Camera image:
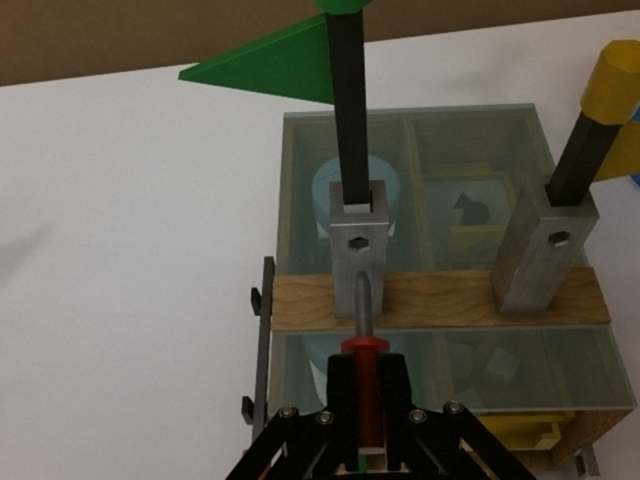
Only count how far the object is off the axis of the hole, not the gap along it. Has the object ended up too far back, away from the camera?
Yes

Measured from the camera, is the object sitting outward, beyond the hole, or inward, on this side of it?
Outward

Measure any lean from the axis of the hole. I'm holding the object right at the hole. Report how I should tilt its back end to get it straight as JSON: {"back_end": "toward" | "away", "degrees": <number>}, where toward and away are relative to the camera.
{"back_end": "toward", "degrees": 5.1}

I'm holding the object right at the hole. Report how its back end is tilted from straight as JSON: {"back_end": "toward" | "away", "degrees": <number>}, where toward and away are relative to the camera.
{"back_end": "away", "degrees": 5.1}
